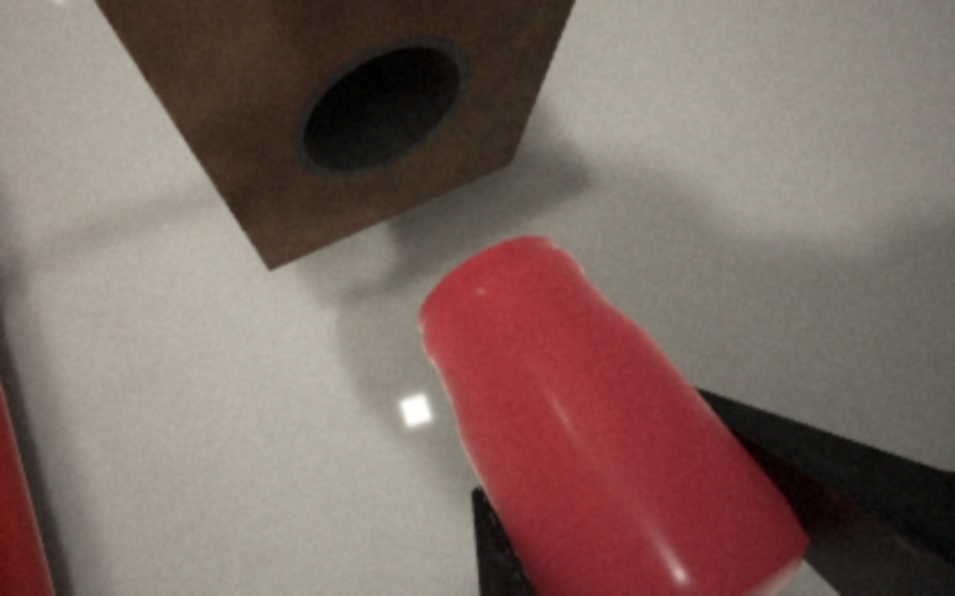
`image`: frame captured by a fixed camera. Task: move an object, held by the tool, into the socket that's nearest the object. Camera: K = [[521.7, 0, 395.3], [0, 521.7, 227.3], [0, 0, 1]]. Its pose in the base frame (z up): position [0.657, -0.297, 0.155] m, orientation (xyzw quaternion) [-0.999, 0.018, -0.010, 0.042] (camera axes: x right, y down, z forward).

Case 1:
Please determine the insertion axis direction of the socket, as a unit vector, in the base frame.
[-0.41, 0.86, -0.31]

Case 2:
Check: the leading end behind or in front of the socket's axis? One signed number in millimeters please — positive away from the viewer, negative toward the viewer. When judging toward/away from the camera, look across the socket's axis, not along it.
1.9

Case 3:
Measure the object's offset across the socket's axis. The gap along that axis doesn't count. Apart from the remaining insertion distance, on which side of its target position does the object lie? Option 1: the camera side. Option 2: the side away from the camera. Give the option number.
2

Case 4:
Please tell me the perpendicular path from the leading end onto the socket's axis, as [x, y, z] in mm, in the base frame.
[-0.7, 0.3, 1.7]

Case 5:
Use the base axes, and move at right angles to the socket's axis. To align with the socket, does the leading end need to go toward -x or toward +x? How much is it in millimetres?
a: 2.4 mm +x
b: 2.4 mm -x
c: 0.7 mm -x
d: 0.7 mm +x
c

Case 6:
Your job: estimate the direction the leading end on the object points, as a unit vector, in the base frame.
[-0.36, 0.76, -0.53]

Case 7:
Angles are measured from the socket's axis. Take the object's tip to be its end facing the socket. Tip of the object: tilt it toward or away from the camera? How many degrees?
Toward, 14°

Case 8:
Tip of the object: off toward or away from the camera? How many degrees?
Away, 14°

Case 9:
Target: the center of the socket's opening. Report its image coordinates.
(384, 115)

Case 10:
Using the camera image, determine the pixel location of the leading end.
(489, 291)

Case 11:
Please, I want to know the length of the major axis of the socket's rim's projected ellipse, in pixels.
175 px

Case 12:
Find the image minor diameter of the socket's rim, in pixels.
97 px

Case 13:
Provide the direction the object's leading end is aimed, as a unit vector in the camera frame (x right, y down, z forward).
[-0.40, -0.70, 0.59]

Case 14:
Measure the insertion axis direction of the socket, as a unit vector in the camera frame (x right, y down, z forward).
[-0.44, -0.82, 0.37]

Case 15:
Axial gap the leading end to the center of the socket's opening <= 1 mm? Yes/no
no

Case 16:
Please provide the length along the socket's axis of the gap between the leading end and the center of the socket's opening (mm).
34.2 mm

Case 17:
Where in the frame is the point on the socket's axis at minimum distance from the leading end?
(487, 290)

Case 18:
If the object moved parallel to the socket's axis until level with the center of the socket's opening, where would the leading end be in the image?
(388, 120)
